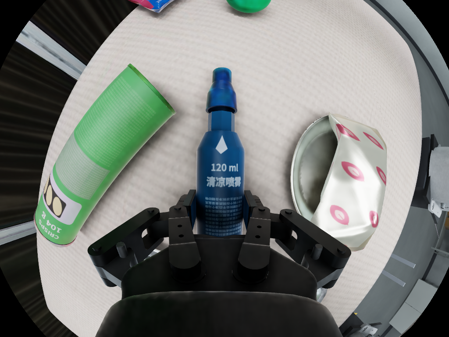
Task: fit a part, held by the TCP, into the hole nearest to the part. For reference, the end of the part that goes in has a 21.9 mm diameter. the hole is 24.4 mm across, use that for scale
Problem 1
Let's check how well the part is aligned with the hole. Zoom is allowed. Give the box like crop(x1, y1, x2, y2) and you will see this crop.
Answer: crop(160, 80, 300, 220)
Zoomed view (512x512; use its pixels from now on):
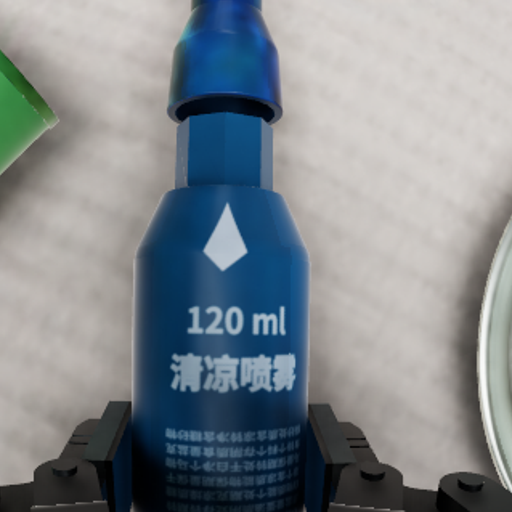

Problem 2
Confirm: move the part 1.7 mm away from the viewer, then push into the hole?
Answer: Yes. It's already straight, so go ahead.

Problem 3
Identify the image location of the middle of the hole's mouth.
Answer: [224, 114]

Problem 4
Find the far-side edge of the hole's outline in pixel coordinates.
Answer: [224, 129]

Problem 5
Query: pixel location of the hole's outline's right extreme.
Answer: [274, 115]

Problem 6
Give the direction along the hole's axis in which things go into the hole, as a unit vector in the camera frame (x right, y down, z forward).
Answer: [0.01, -1.00, 0.01]

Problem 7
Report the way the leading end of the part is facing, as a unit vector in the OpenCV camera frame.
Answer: [0.02, -1.00, -0.01]

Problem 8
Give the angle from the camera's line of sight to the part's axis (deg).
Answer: 72

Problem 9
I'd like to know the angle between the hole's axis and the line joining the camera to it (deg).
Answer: 70

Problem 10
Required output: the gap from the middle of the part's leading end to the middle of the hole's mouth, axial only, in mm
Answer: 4.1

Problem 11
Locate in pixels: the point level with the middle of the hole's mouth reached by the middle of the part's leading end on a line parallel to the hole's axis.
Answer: [225, 112]
